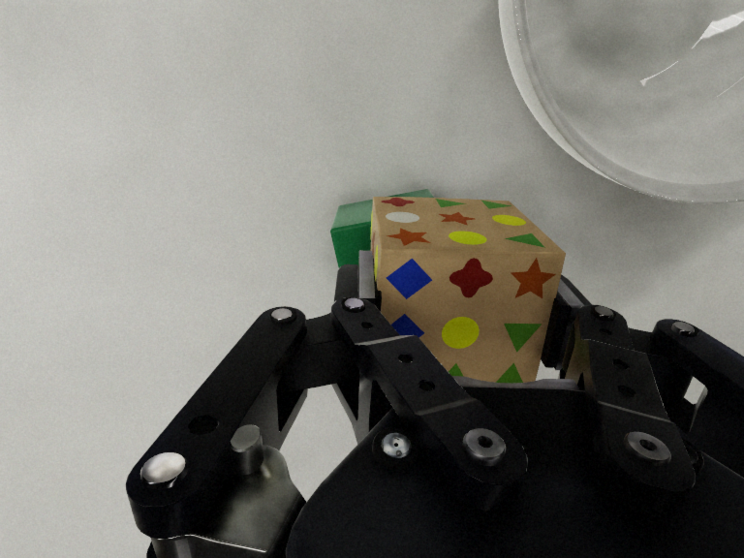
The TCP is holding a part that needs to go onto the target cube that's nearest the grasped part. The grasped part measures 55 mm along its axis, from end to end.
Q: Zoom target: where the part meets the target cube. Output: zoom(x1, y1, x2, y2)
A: zoom(280, 60, 590, 370)
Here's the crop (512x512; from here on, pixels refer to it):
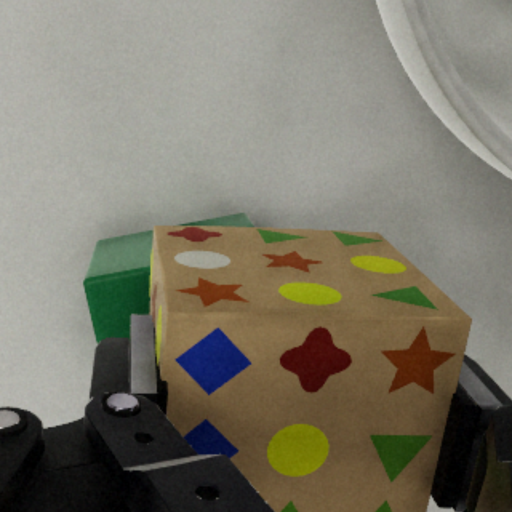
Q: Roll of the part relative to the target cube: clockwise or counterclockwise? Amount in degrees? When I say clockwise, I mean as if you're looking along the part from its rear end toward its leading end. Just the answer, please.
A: clockwise, 13 degrees
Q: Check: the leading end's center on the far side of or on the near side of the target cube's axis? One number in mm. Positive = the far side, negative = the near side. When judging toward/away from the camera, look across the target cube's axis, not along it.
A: -5
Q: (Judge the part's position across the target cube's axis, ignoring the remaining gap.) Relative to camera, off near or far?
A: Near
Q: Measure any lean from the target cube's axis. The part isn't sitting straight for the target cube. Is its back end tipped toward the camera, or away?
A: Away
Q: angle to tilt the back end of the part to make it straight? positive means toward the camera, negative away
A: +5°
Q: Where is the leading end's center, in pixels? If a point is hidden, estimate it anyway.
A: (255, 329)
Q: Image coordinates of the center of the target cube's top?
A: (191, 350)
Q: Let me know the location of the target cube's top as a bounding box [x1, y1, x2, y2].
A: [80, 244, 293, 446]
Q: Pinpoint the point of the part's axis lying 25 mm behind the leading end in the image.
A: (272, 375)
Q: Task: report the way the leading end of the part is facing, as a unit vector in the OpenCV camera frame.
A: [-0.02, -0.44, 0.90]
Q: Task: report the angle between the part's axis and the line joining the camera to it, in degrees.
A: 25 degrees
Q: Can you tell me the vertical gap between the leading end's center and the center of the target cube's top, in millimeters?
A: 10 mm
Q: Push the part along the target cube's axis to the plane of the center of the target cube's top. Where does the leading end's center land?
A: (250, 317)
